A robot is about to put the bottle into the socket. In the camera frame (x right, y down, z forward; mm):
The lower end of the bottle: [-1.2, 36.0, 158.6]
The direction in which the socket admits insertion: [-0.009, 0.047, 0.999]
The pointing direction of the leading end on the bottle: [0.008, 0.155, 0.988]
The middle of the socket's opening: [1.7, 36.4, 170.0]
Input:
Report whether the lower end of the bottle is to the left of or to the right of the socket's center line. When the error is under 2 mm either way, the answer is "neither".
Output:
Left
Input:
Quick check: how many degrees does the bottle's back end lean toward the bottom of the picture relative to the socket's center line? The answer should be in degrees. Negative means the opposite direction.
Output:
-6
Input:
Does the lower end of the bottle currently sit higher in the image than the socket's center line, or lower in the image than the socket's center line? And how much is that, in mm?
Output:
0.1 mm lower
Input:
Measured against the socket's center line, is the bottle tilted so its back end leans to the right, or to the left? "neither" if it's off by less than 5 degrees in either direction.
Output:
neither
